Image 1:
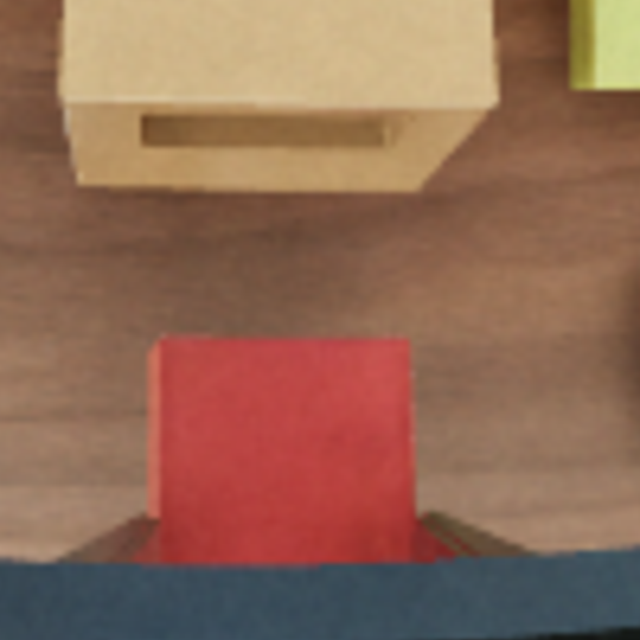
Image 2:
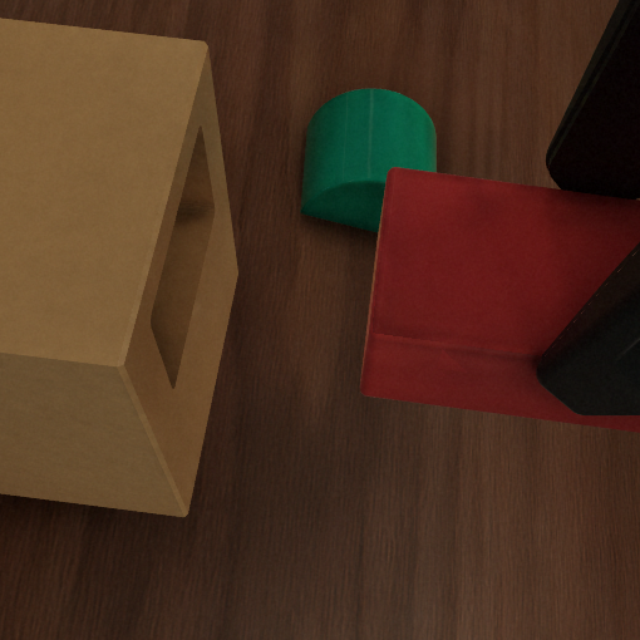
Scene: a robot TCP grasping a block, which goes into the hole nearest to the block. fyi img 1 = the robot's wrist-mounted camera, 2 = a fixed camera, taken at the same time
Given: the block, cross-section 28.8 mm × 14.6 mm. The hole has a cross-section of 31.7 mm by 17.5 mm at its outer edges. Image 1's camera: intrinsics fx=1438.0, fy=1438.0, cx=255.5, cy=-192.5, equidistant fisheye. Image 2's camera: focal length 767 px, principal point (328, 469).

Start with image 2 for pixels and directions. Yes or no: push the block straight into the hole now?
No. Turn the block 4° counterclockwise, as seen from its rear end. Then guide it straight in.
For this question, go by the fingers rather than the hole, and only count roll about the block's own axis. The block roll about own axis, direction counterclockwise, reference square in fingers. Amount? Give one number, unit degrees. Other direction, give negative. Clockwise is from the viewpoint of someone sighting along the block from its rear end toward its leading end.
-9
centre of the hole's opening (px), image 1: (272, 133)
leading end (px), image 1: (277, 340)
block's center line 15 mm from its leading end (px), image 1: (279, 467)
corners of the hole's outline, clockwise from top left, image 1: (140, 112), (416, 116), (391, 150), (140, 146)
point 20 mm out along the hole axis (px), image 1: (273, 297)
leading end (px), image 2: (372, 279)
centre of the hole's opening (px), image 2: (186, 259)
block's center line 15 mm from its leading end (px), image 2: (483, 294)
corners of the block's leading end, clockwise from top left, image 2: (387, 161), (368, 332), (356, 398), (374, 238)
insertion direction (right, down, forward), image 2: [-0.99, -0.13, 0.02]
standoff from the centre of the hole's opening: 25 mm
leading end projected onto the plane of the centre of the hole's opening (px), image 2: (187, 257)
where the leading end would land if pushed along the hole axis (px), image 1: (276, 133)
